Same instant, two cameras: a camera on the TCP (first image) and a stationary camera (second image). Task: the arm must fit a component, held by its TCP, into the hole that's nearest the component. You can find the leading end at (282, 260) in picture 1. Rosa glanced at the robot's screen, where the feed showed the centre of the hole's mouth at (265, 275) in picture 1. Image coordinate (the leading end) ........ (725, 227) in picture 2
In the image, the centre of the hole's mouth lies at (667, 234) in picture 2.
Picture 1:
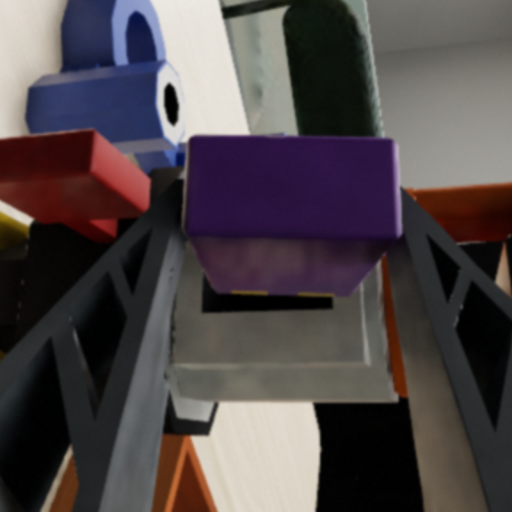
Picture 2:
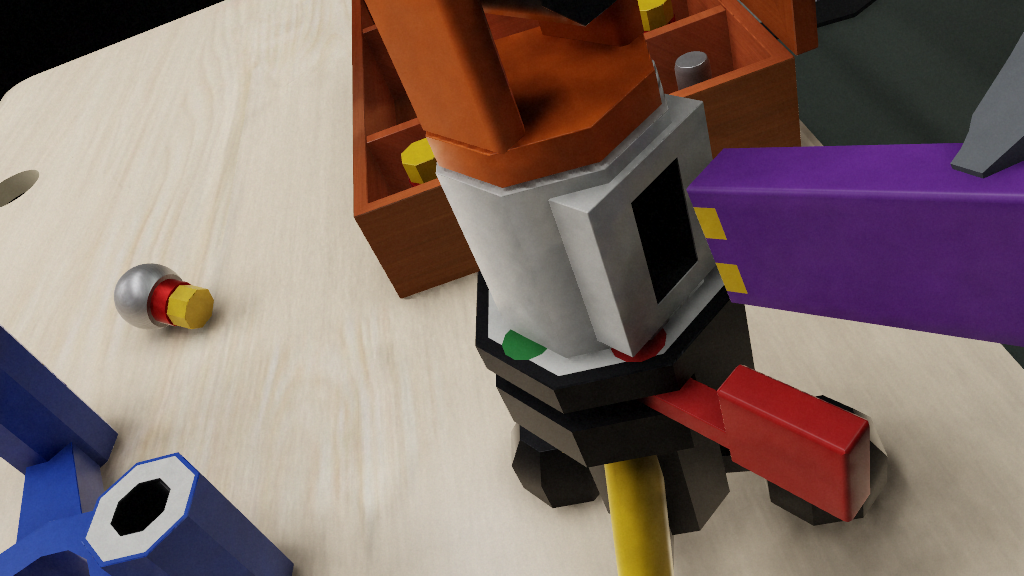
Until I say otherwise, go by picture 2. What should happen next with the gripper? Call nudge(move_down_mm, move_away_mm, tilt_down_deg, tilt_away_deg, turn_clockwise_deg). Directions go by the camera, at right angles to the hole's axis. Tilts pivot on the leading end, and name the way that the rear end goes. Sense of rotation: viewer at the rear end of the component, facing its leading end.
nudge(4.2, 4.5, 11, 8, -2)
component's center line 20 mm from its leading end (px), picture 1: (285, 237)
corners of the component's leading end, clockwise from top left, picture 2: (721, 145), (763, 261), (728, 306), (680, 188)
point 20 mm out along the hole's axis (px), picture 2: (766, 268)
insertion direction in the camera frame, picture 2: [-0.68, -0.32, 0.66]
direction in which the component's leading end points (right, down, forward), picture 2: [-0.63, -0.12, 0.76]
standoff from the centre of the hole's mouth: 12.8 mm
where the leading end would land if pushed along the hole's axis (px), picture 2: (662, 207)
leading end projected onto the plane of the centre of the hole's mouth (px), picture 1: (297, 275)
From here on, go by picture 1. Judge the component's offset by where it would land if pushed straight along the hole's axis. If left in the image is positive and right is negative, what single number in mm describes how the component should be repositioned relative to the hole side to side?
+6.1 mm
